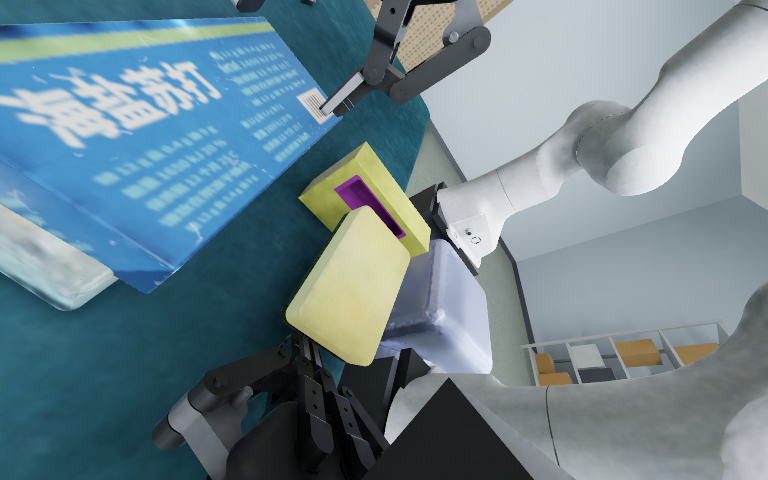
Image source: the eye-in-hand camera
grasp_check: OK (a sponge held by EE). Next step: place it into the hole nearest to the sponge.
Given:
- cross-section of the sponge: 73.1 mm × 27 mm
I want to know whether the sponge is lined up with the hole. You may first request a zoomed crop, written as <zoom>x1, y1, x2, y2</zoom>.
<zoom>200, 140, 500, 440</zoom>
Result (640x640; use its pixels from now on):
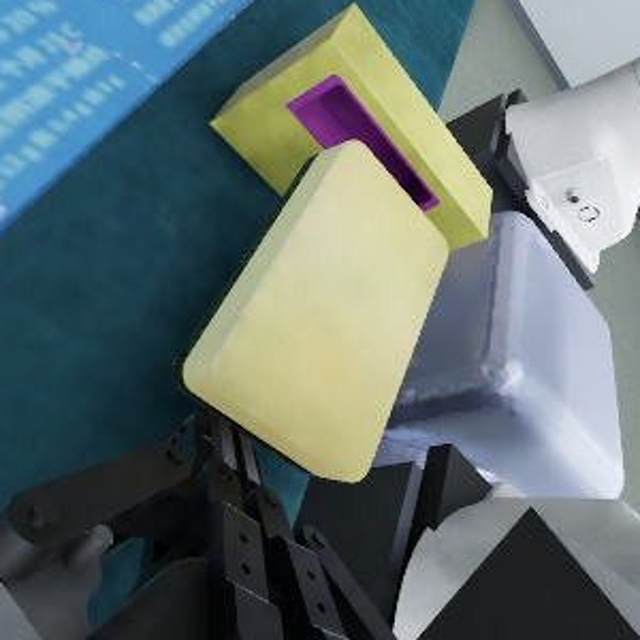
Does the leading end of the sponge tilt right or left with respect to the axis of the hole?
right
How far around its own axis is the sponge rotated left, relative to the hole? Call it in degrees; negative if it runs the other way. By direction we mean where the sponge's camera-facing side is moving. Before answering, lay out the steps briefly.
Across its leading end, its midline runs from [338, 145] to [427, 245]
Matched to the hole, that would run from [338, 145] to [428, 245]
So it's rolled about 0°
Final answer: 0
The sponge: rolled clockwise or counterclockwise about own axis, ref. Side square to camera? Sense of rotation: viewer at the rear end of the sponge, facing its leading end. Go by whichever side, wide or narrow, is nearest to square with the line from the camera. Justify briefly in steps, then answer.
Across its leading end, its midline runs from [338, 145] to [427, 245]
Square to the camera, that would run from [319, 165] to [452, 231]
So it's rolled about 33° clockwise
Final answer: clockwise
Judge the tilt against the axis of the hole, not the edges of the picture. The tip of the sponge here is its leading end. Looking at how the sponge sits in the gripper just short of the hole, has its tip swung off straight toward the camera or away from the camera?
Its tip has swung 11° toward the camera.
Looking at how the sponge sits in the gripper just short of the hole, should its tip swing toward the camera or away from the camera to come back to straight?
Its tip should swing 11° away from the camera.
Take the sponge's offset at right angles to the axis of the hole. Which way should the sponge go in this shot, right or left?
It should go left.
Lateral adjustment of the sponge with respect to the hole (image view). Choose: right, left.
Left
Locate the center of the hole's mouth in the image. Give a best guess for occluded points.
[366, 156]
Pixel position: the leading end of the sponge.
[386, 198]
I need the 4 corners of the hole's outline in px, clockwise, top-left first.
[294, 111], [339, 82], [433, 198], [388, 218]
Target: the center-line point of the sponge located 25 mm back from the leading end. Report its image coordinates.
[365, 240]
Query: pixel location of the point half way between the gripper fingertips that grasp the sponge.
[210, 442]
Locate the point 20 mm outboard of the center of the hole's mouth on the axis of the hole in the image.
[356, 181]
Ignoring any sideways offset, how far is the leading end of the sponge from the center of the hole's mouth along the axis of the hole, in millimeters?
29.4 mm
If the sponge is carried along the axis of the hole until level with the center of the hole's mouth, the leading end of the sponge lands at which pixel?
[398, 160]
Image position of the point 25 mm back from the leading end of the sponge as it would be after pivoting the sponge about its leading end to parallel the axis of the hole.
[373, 236]
